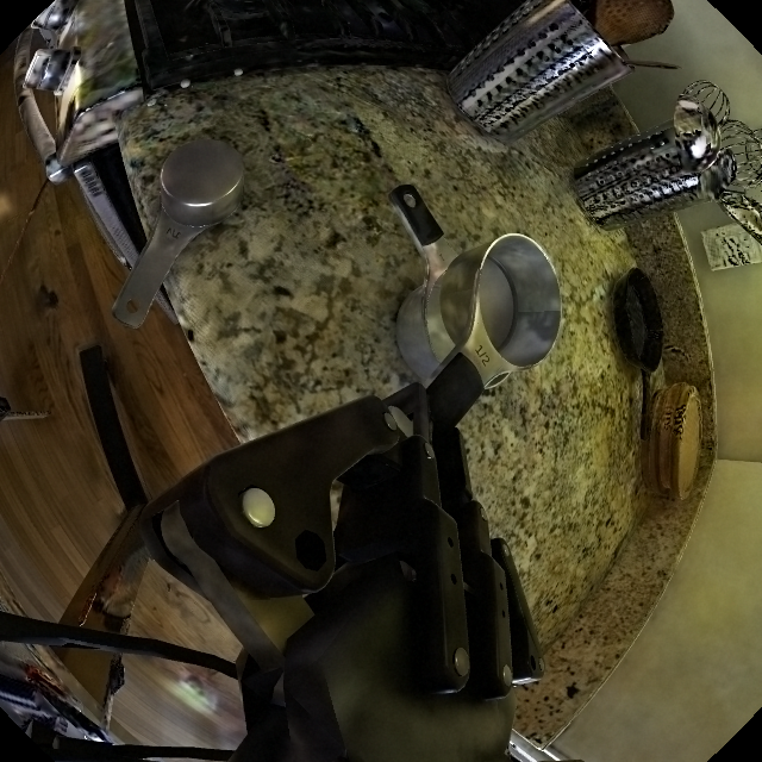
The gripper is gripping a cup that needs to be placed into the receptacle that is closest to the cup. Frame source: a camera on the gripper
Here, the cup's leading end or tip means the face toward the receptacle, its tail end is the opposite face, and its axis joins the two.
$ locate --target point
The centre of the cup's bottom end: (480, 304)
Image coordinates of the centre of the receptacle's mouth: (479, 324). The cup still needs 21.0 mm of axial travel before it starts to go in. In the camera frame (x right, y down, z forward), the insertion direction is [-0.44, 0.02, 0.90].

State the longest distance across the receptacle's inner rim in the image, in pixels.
125 px
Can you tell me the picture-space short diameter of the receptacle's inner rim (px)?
90 px
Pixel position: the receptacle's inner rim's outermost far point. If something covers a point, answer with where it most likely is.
(517, 313)
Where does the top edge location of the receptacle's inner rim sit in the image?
(461, 264)
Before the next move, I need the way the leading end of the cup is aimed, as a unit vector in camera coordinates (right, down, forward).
[-0.47, -0.11, 0.88]
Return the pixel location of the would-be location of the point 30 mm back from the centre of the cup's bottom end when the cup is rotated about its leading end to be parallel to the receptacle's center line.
(517, 293)
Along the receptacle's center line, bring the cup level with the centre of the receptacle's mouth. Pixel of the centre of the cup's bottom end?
(458, 310)
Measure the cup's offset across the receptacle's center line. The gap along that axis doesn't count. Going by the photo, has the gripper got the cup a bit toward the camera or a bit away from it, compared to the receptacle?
A bit toward the camera, 14 mm.
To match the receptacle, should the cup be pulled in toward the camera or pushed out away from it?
Pushed out
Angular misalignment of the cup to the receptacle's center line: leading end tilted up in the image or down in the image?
Up
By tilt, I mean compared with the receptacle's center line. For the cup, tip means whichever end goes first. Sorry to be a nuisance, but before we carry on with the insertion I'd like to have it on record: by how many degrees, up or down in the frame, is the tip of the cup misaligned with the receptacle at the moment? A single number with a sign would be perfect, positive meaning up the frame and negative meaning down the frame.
+8°
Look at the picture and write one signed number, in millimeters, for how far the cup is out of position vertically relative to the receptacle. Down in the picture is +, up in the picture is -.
-12 mm
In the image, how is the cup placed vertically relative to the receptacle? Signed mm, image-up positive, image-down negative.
+12 mm
